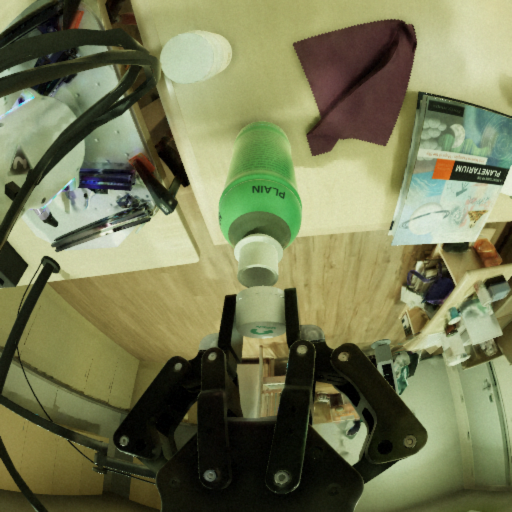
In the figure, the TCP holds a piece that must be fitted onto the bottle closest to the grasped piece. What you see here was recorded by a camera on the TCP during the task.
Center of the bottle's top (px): (257, 278)
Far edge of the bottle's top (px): (257, 290)
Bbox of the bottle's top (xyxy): [237, 264, 278, 289]
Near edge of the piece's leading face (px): (262, 285)
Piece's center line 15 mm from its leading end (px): (262, 321)
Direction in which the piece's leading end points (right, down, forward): [-0.02, -0.80, 0.60]
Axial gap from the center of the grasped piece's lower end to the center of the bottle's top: 11.2 mm
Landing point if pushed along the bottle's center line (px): (261, 283)

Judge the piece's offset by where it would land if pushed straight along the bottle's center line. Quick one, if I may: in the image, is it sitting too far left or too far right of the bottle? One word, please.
right

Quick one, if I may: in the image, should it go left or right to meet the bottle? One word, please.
left

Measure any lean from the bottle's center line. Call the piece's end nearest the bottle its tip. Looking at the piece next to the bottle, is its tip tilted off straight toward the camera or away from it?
Its tip is tilted off toward the camera.

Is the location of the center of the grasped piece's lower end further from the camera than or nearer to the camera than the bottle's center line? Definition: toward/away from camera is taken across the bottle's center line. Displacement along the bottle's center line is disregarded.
Further

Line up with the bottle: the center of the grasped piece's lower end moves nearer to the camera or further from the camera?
Nearer

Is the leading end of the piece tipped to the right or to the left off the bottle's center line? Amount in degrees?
3° left

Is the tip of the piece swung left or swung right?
It's swung left.
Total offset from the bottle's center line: 5.8 mm
